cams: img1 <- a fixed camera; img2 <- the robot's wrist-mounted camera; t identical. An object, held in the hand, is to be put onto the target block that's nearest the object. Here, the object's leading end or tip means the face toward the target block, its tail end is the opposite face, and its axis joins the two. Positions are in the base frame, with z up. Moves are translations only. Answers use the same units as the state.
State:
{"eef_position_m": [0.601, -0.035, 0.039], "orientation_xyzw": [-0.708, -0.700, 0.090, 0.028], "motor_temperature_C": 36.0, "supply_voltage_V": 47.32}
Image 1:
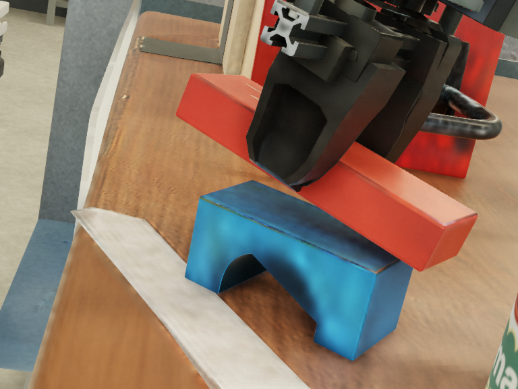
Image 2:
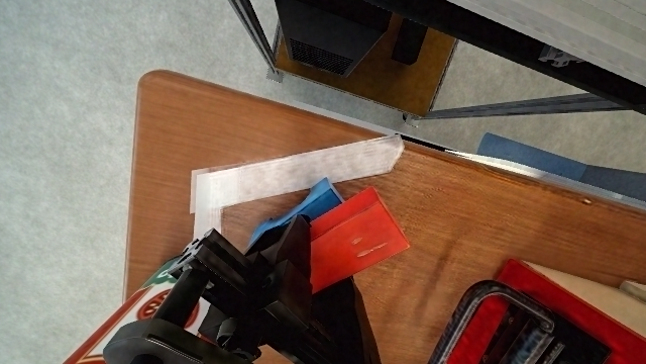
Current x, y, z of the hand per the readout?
[0.601, -0.035, 0.039]

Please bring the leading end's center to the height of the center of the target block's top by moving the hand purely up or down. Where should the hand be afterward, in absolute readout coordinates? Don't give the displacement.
[0.601, -0.035, 0.029]
